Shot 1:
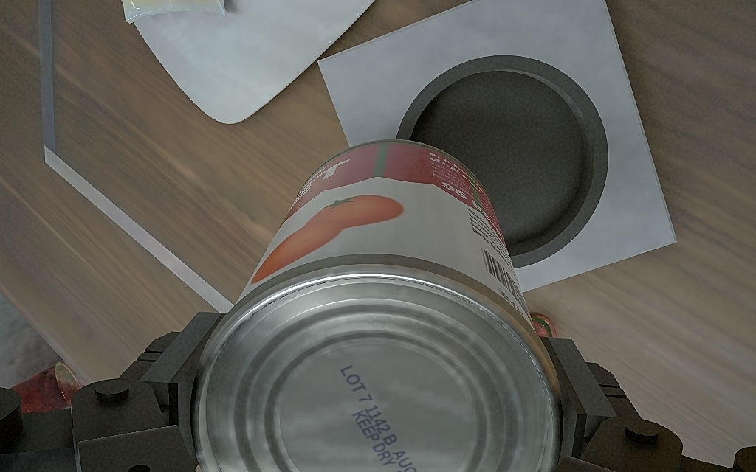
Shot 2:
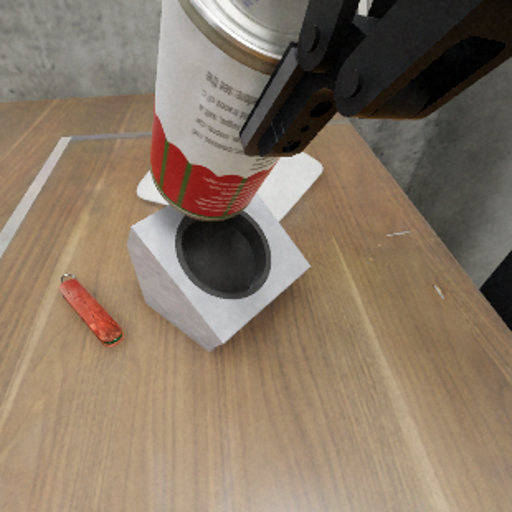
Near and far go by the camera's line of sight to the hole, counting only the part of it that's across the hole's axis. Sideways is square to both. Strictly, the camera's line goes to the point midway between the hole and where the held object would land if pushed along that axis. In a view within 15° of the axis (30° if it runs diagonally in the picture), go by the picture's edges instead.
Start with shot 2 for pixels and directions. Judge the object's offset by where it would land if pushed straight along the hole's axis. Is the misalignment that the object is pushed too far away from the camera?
Yes

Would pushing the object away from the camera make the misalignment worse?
Yes

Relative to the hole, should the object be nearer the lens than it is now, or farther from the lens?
Nearer

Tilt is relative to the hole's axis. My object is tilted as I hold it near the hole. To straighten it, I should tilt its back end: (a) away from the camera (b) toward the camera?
a

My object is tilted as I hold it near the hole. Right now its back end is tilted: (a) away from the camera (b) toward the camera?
b

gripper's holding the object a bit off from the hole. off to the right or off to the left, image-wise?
to the left

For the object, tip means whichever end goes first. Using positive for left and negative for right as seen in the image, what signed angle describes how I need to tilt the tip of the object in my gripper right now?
4°

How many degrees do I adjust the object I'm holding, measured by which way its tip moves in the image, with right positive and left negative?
-4°

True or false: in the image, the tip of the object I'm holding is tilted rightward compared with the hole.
True
